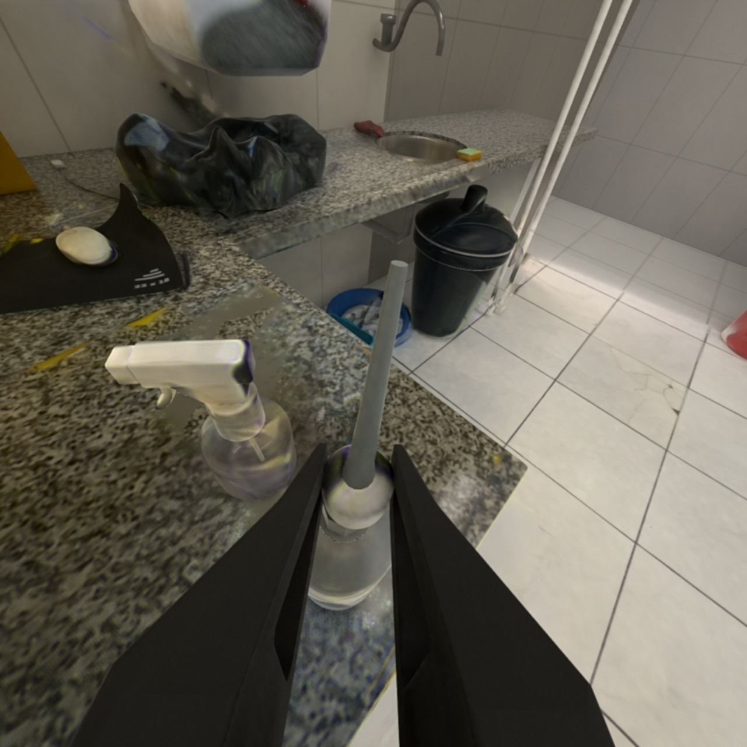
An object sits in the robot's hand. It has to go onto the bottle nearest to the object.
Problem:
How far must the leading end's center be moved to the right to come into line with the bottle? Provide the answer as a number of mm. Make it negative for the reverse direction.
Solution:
-3.5

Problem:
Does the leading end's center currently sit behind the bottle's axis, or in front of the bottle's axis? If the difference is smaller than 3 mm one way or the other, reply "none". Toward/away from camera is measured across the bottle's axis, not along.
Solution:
none

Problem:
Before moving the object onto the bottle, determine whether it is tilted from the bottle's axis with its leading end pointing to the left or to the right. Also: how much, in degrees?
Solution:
right, 1°

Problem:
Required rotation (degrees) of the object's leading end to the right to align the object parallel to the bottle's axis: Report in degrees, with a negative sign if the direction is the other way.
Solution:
-1

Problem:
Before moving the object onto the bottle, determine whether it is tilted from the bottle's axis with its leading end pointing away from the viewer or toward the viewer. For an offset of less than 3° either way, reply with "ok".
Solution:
away
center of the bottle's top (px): (346, 500)
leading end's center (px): (356, 493)
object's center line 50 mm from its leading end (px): (363, 438)
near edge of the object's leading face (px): (351, 529)
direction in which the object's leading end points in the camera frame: [-0.08, 0.59, 0.80]
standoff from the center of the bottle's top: 9.7 mm
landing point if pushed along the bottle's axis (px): (355, 501)
